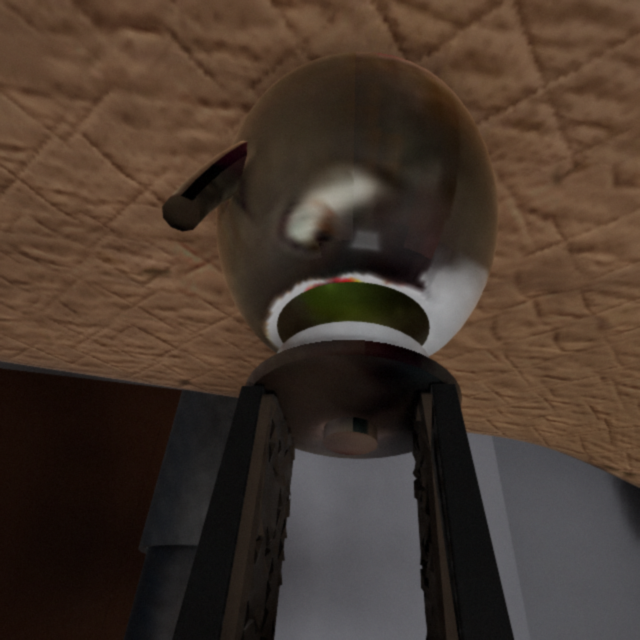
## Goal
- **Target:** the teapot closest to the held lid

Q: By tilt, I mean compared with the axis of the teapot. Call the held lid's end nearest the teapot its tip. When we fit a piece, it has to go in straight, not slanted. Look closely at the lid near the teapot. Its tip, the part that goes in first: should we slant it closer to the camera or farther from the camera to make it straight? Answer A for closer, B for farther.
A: A

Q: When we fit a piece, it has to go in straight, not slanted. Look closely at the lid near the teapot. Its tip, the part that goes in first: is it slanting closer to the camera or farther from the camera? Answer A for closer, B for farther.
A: B

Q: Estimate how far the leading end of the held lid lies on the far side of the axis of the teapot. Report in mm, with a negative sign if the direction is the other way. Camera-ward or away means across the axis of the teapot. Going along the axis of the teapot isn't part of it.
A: -6.8

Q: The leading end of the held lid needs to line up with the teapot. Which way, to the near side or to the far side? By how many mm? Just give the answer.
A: Far side, 6.8 mm

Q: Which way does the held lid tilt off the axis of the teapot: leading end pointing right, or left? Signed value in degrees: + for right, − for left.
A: 0.4

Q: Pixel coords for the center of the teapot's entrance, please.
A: (352, 332)

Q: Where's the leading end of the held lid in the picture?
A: (351, 371)

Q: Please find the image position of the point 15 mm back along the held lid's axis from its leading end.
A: (350, 432)

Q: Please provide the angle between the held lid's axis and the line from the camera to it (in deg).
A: 56.3°

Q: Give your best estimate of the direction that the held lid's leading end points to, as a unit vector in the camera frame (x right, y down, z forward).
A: [0.07, -0.76, 0.65]

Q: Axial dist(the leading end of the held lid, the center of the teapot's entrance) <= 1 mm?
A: No

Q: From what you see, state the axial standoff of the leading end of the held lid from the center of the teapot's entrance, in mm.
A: 15.7 mm

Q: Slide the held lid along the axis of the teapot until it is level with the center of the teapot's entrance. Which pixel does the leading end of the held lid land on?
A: (352, 316)

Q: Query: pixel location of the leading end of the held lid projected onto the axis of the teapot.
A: (351, 385)
